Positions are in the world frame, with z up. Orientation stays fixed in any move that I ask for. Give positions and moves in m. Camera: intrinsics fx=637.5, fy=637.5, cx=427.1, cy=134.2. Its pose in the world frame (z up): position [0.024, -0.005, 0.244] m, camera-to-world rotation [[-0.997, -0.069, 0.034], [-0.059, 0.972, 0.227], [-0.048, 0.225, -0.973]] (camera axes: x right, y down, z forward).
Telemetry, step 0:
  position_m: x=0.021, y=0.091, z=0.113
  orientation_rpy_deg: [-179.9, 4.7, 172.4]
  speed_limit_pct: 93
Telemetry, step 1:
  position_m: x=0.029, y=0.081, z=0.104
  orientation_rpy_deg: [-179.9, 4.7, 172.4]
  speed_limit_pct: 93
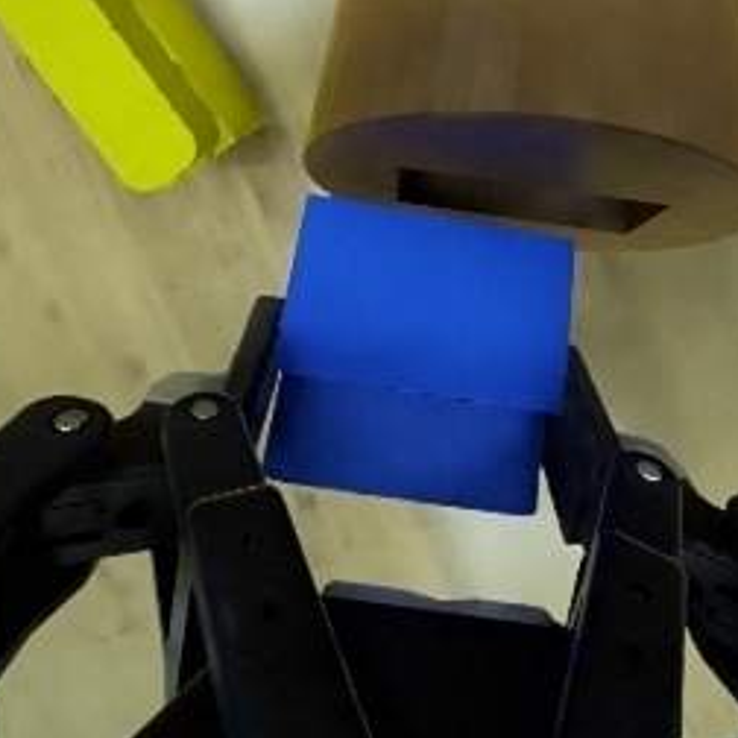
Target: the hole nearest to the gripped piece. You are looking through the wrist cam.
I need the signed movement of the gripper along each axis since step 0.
x=0.008, y=-0.010, z=-0.009
